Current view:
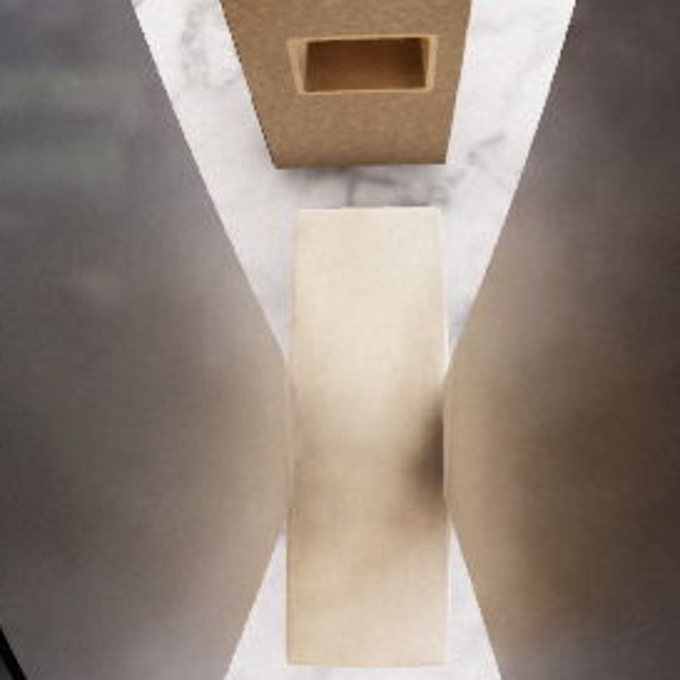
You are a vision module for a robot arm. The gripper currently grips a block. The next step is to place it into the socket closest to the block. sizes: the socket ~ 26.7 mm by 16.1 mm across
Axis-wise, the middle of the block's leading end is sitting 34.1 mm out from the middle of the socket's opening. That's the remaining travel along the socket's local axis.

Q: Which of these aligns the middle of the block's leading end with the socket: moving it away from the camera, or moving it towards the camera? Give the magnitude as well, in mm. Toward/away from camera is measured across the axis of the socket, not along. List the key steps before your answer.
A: Leading end at (368, 222), socket at (363, 65)
Gap along the axis ≈ 34.1 mm
Pushed straight in, it lands at (365, 76)
Its miss has a component of 11.3 px away from the camera
Scale that way ≈ 3.11 px/mm
Offset = 11.3 / 3.11 = 3.6 mm
=> 3.6 mm towards

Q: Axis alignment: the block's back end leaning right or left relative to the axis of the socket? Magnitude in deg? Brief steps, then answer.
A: Leading end at (368, 222)
50 mm back along its center line: (369, 511)
If it were straight, that would be at (370, 512)
The difference has a component of 1.8 px left
At about 6.31 px/mm, that's 1.8 / 6.31 = 0.3 mm
Its back end leans asin(0.3 / 50) = 0° that way
=> 0°
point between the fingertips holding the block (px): (366, 426)
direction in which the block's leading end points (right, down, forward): [0.01, -0.93, 0.37]
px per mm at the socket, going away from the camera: 3.2
